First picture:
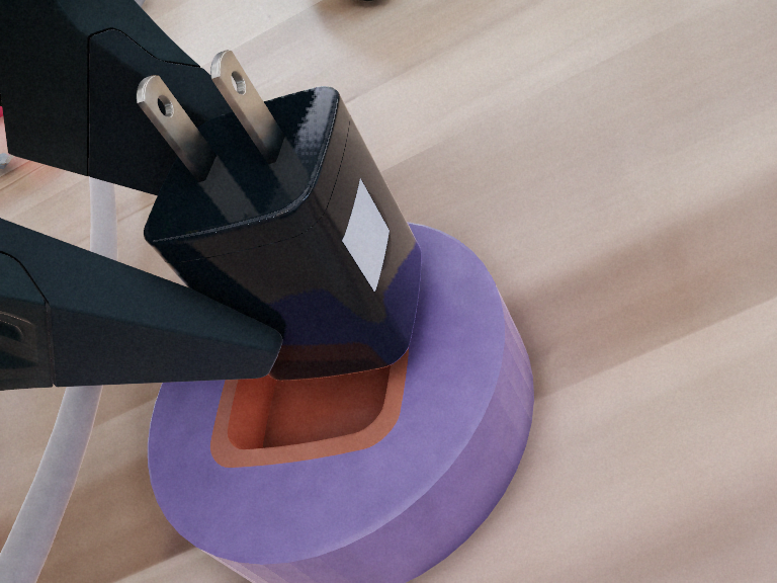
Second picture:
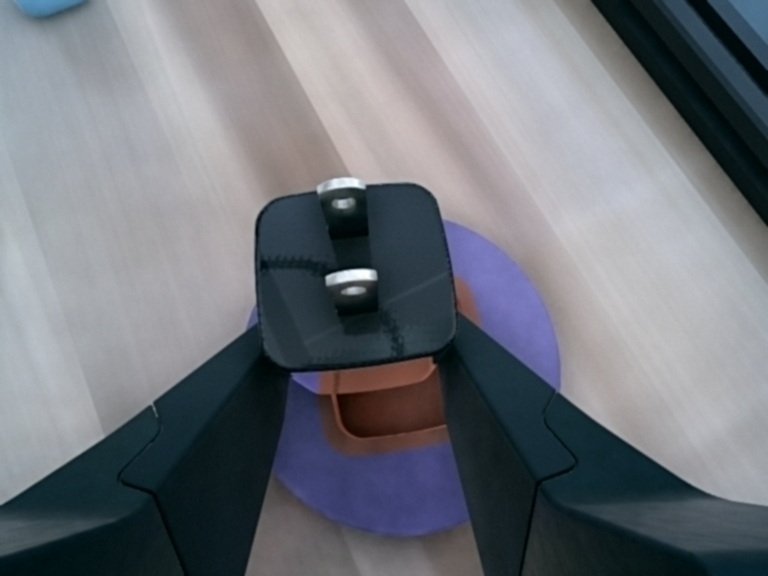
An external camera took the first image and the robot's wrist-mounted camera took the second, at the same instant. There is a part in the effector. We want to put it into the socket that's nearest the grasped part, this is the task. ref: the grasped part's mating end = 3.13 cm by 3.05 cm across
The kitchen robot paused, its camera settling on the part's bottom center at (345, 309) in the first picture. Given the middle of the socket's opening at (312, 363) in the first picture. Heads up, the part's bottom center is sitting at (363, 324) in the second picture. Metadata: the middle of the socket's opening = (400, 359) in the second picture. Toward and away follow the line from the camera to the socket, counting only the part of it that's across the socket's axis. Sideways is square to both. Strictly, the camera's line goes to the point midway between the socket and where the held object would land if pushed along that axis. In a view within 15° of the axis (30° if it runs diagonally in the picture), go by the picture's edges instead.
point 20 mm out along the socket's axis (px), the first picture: (257, 300)
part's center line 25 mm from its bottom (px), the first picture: (282, 218)
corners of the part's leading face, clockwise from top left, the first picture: (294, 262), (428, 236), (410, 369), (258, 387)
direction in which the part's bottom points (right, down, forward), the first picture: [0.38, 0.63, 0.68]
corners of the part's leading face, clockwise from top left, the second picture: (291, 270), (420, 256), (440, 382), (300, 399)
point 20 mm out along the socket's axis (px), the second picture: (404, 346)
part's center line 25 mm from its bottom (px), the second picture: (357, 294)
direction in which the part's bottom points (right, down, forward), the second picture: [0.00, 0.29, 0.96]
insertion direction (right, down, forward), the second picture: [0.00, 0.27, 0.96]
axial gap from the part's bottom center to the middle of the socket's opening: 0.49 cm
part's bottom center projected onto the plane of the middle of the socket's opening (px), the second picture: (364, 328)
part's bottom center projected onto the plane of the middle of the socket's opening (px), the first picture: (357, 324)
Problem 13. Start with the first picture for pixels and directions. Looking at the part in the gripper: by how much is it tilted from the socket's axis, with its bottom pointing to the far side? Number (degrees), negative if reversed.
1
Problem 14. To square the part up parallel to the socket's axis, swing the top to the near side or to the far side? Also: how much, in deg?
1° to the far side
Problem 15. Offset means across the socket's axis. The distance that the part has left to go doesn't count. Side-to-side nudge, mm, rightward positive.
-11.4 mm
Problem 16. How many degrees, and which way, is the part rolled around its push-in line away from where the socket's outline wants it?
2° clockwise.
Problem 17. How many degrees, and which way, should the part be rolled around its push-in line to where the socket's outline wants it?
2° counterclockwise.
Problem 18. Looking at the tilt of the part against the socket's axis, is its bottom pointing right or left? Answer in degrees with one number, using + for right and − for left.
-1
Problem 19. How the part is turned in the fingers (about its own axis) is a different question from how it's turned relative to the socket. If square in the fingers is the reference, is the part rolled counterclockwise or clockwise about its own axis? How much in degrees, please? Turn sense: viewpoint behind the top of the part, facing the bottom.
5° counterclockwise
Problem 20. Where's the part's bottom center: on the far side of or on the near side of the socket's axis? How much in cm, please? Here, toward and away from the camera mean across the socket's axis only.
0.06 cm to the far side
